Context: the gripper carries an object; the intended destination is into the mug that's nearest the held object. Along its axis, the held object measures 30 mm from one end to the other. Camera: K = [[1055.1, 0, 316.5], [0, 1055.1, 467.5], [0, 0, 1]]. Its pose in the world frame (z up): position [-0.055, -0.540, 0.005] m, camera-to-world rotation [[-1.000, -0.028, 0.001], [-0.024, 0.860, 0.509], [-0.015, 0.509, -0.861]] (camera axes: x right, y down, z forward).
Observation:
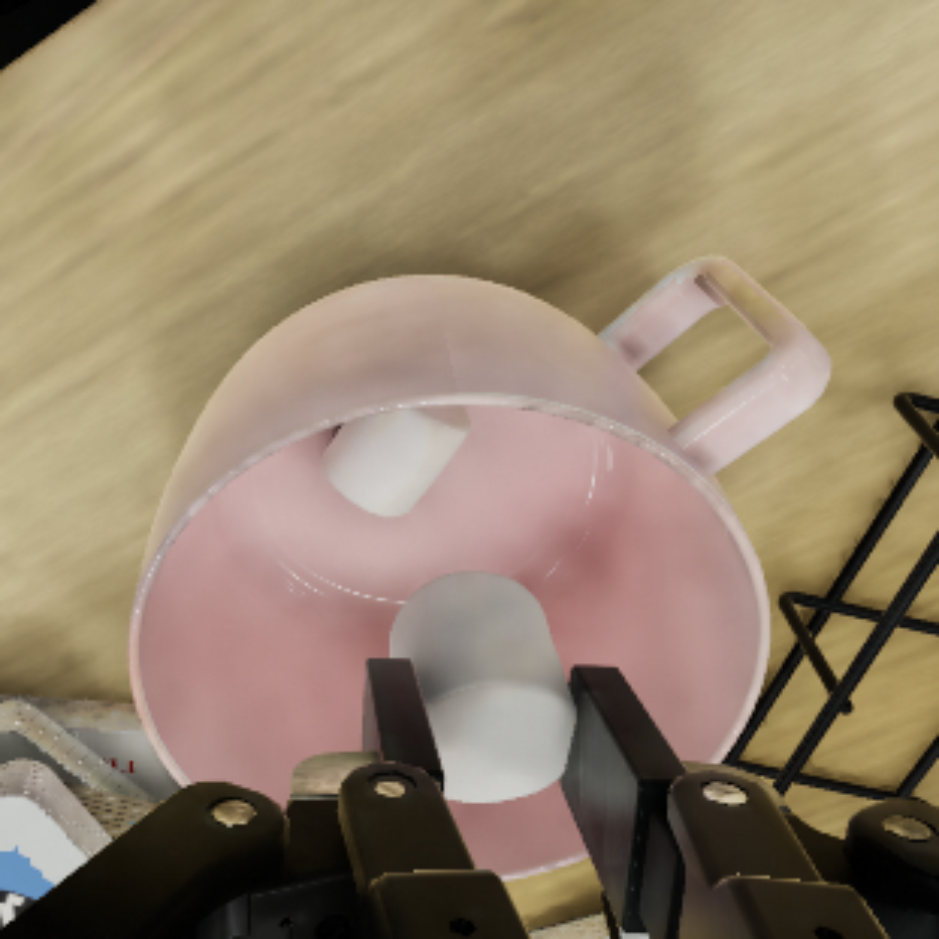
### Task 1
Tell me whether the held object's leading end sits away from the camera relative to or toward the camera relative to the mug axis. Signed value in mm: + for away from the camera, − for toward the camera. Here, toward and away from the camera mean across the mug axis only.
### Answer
-21.9
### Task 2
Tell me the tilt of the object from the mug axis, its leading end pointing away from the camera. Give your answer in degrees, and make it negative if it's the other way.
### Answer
-1
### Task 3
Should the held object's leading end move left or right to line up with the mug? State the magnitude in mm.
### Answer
left, 5.1 mm
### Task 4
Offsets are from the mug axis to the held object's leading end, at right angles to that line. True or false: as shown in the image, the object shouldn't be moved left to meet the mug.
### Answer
False
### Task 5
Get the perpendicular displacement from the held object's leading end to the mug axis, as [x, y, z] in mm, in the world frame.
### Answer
[0.6, 22.5, 0.0]
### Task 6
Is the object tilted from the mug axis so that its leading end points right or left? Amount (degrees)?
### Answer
left, 2°
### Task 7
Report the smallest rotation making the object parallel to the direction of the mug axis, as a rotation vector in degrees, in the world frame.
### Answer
[1, 2, 0]
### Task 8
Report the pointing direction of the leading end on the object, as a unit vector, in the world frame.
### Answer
[0.03, -0.01, -1.00]
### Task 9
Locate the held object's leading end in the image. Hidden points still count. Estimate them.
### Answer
(464, 625)
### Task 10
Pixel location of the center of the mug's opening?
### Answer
(443, 666)
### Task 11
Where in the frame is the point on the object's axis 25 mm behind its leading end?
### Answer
(486, 728)
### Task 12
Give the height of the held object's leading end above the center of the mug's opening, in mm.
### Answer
14.8 mm
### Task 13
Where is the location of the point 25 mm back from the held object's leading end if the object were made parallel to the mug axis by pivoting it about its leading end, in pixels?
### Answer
(481, 727)
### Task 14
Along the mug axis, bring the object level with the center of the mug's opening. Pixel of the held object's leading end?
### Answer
(456, 575)
